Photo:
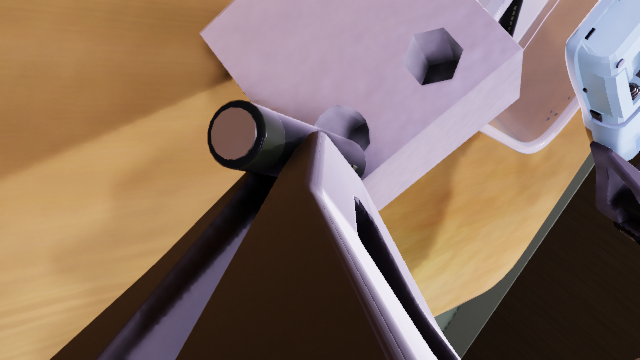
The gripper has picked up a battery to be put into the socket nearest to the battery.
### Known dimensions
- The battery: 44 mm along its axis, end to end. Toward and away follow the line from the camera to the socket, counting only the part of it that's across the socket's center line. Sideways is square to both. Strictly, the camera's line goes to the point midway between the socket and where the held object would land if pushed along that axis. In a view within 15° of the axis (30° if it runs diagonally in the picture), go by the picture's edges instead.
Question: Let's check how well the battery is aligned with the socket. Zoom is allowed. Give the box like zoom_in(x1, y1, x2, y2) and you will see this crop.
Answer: zoom_in(220, 70, 400, 250)
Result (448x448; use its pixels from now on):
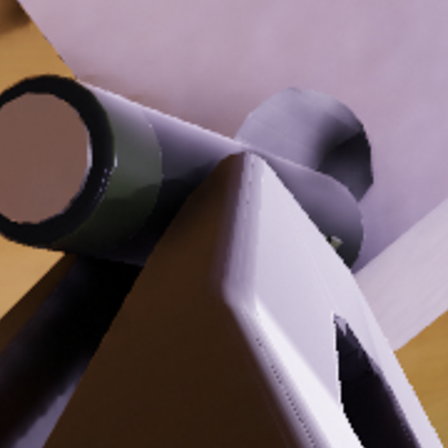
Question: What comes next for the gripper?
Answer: Swing the battery's rear end 7° toward the viewer, pivoting on its leading end. Shift the battery 5 mm toward the top of the picture and 4 mm away from the viewer. Then guide it straight in.
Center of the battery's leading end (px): [315, 234]
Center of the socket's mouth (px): [300, 162]
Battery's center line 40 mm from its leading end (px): [66, 167]
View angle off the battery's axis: 23°
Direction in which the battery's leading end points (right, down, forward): [0.42, 0.08, 0.90]
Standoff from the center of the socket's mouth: 2 mm
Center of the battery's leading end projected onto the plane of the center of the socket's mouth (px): [320, 236]
